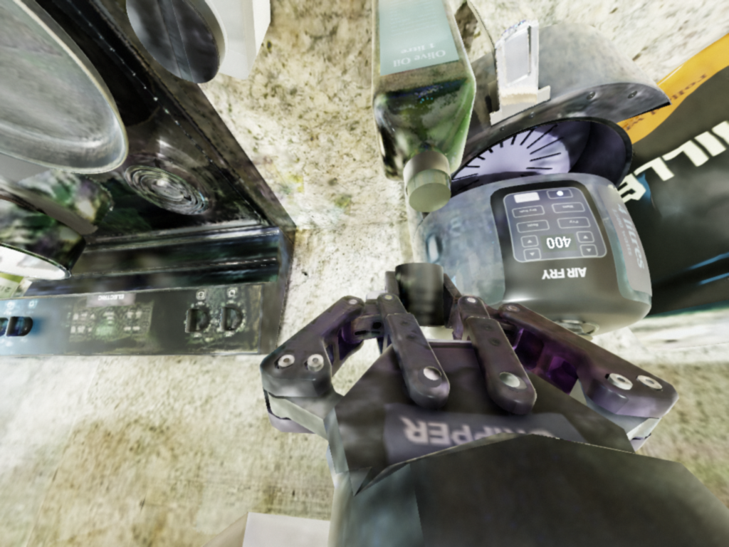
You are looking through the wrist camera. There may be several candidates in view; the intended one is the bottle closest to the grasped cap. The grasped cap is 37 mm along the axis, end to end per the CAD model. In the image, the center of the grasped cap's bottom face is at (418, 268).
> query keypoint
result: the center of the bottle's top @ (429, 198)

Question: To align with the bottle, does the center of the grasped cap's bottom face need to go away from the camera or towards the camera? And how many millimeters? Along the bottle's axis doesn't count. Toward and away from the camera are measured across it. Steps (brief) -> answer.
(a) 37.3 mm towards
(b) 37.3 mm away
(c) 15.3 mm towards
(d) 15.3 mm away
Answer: Leading end at (418, 268), bottle at (429, 198)
Gap along the axis ≈ 43.5 mm
Pushed straight on, it lands at (413, 216)
Its miss has a component of 14.4 px away from the camera
Scale that way ≈ 0.94 px/mm
Offset = 14.4 / 0.94 = 15.3 mm
So: c
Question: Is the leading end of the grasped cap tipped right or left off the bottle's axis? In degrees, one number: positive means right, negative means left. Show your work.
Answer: Leading end at (418, 268)
30 mm back along its center line: (418, 314)
If it were straight, that would be at (422, 312)
The difference has a component of 5.0 px left
At about 1.65 px/mm, that's 5.0 / 1.65 = 3.0 mm
Its tail end leans asin(3.0 / 30) = 6° that way, so its leading end points right
So: 6
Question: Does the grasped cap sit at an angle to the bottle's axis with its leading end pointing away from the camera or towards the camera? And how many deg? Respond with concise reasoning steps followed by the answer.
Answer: If it were straight, the grasped cap would be seen about 63° from end-on
It's seen about 77° from end-on
Its tail end leans 77 - 63 = 14° away from the camera, so its leading end points towards the camera
So: 14° towards
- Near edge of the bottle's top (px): (428, 183)
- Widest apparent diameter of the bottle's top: 43 px
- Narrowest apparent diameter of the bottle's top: 28 px
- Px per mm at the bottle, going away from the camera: 1.0
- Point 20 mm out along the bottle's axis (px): (432, 222)
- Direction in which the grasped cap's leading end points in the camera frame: [0.05, -0.98, 0.20]
